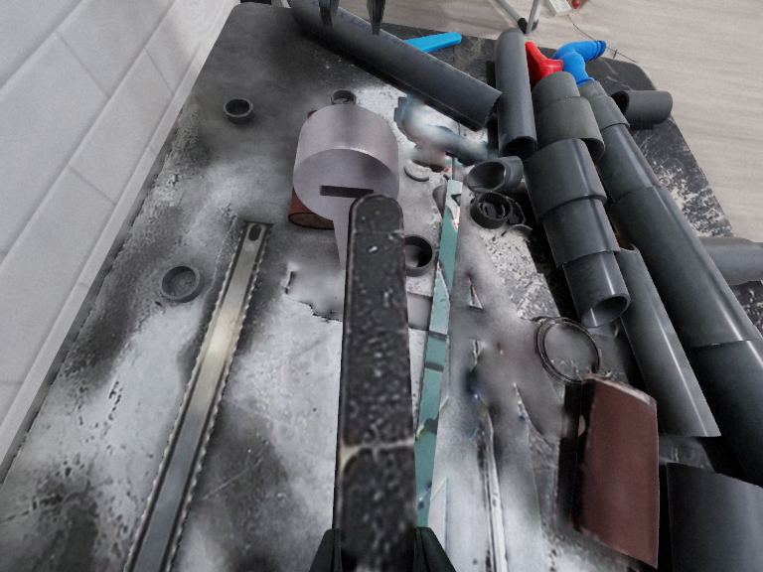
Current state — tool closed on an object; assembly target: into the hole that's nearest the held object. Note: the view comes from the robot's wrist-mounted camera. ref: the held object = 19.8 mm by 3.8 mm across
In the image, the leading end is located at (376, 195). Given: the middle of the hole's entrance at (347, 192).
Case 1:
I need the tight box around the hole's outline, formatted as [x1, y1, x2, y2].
[318, 184, 375, 199]
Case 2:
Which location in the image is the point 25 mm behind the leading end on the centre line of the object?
(375, 251)
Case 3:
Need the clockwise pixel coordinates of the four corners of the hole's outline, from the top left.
(318, 184), (375, 189), (373, 199), (319, 195)
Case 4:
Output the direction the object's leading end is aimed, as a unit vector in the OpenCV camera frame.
[-0.01, -0.92, 0.40]
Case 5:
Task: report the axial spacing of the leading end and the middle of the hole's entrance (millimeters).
3.9
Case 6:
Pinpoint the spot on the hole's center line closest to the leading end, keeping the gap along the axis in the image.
(346, 200)
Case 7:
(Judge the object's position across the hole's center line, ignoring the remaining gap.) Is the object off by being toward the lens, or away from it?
Toward the lens, 4.1 mm.
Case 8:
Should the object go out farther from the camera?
Yes
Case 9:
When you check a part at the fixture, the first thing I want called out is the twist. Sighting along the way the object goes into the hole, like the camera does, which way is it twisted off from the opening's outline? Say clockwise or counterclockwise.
counterclockwise
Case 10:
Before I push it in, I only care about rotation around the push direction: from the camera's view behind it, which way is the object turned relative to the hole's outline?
Counterclockwise
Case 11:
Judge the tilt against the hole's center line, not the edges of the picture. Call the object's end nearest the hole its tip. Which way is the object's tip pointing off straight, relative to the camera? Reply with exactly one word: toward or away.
away
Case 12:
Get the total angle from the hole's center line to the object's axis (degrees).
2
